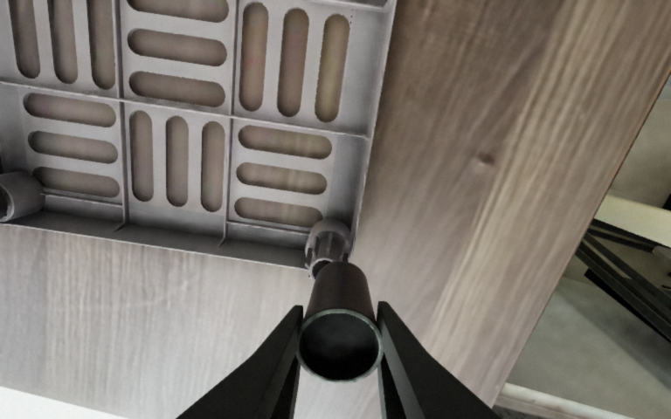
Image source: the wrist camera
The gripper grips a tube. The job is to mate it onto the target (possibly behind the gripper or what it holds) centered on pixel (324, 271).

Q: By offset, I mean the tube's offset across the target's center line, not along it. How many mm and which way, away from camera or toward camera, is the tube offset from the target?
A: 2 mm away from the camera.
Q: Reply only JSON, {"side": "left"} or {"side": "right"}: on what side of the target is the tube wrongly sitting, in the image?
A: {"side": "right"}
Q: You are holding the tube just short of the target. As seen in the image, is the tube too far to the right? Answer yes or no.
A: Yes
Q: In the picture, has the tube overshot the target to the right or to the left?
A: It has overshot to the right.
